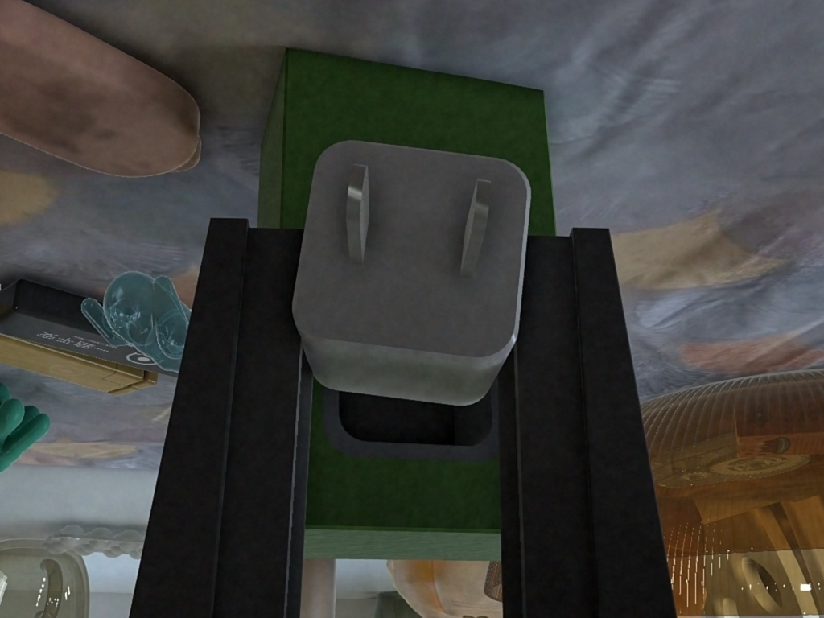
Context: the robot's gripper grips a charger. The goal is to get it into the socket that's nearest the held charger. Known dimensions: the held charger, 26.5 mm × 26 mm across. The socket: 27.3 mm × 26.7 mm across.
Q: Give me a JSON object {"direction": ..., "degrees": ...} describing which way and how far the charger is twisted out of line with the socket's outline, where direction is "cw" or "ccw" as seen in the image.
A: {"direction": "cw", "degrees": 7}
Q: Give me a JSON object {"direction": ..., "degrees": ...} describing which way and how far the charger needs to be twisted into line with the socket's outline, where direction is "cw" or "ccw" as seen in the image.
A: {"direction": "ccw", "degrees": 7}
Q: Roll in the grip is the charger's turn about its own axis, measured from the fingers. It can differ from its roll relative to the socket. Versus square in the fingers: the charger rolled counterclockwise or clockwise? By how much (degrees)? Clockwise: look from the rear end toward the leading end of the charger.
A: clockwise, 6°
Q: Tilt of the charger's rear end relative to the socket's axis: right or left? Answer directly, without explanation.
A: left
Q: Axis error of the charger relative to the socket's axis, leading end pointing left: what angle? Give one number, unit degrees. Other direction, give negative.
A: -14
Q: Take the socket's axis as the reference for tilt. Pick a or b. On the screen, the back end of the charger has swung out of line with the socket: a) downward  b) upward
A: a
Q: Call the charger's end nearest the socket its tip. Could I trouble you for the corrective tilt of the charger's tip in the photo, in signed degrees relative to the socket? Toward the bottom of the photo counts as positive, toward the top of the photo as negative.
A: +6°
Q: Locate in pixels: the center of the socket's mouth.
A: (415, 368)
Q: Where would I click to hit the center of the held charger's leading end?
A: (408, 312)
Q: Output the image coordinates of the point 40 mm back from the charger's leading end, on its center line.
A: (417, 208)
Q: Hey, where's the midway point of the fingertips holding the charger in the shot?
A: (408, 276)
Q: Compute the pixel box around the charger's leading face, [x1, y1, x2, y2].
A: [305, 219, 505, 410]
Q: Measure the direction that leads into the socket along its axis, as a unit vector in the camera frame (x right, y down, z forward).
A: [-0.28, 0.36, 0.89]
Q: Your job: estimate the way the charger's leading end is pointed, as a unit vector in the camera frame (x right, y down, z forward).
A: [-0.03, 0.28, 0.96]
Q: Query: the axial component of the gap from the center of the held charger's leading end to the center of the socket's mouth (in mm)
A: 25.9 mm
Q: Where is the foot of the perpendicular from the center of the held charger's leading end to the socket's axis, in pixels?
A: (464, 315)
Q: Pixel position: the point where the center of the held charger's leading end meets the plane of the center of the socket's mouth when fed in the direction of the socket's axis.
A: (366, 366)
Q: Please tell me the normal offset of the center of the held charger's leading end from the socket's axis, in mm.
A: 8.8 mm
